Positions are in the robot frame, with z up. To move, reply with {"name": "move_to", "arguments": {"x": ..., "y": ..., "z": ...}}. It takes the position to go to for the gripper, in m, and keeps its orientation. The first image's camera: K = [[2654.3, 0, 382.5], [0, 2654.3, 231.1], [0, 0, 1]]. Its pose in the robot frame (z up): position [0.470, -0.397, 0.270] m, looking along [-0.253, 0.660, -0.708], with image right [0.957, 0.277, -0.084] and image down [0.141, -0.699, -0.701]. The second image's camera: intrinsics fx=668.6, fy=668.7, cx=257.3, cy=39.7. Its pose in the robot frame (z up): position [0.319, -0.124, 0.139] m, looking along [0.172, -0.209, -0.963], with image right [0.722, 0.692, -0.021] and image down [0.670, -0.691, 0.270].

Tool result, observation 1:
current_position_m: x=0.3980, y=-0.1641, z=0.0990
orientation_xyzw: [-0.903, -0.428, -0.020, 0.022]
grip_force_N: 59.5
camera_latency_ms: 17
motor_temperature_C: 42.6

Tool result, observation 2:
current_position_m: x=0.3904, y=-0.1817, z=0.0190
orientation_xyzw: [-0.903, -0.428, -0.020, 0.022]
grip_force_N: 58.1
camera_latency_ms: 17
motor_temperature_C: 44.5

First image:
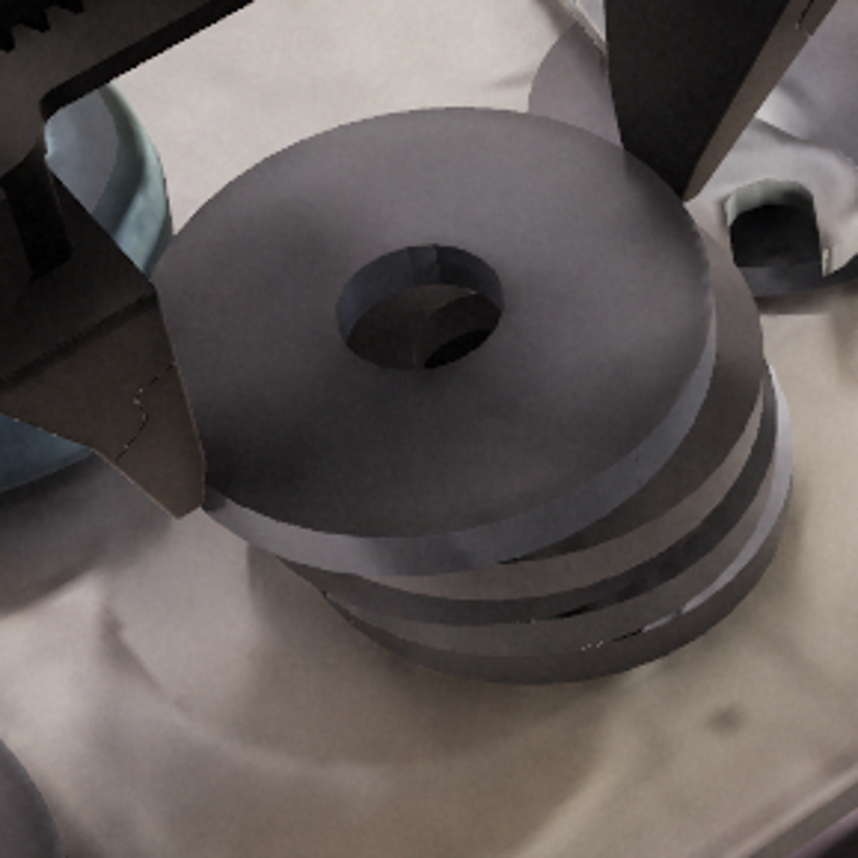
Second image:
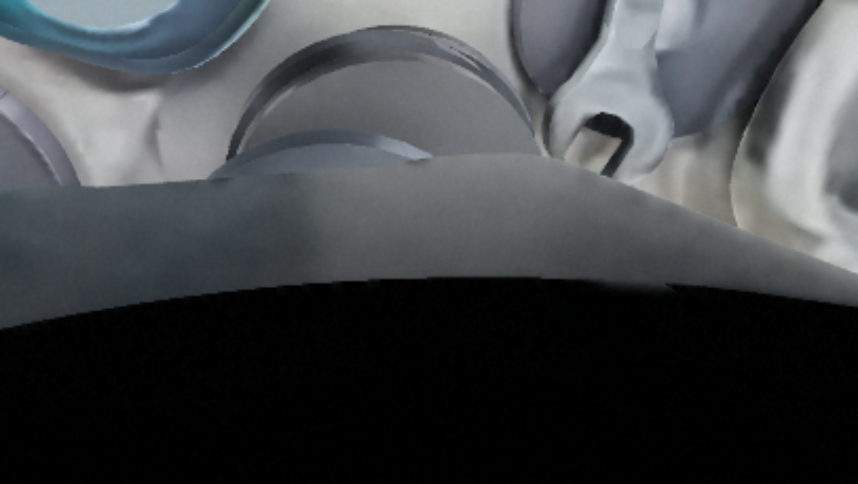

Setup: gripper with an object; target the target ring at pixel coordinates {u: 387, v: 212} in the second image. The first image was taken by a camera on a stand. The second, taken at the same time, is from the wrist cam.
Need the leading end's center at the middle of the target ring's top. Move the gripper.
{"name": "move_to", "arguments": {"x": 0.3938, "y": -0.1655, "z": 0.0016}}
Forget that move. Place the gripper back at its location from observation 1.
{"name": "move_to", "arguments": {"x": 0.3980, "y": -0.1641, "z": 0.0990}}
